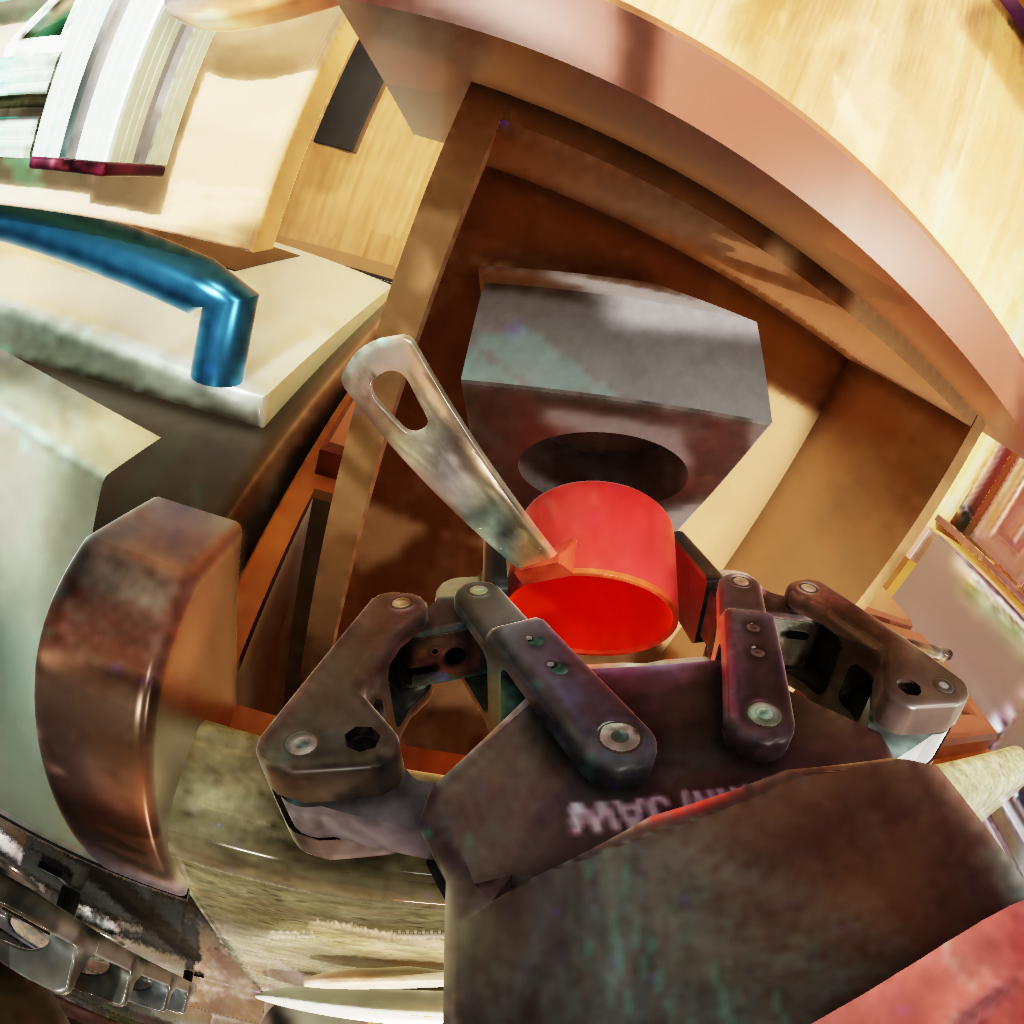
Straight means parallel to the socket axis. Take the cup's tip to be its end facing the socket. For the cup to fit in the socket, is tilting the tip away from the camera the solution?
No
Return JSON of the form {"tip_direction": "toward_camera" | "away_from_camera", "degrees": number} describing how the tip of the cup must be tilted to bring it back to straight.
{"tip_direction": "toward_camera", "degrees": 18}
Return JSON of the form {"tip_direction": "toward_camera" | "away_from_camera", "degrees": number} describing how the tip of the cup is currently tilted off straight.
{"tip_direction": "away_from_camera", "degrees": 18}
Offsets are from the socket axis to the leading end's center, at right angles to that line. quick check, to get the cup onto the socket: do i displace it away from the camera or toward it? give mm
toward the camera, 16.7 mm
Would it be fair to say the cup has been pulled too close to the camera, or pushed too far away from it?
pushed
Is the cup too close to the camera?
No.
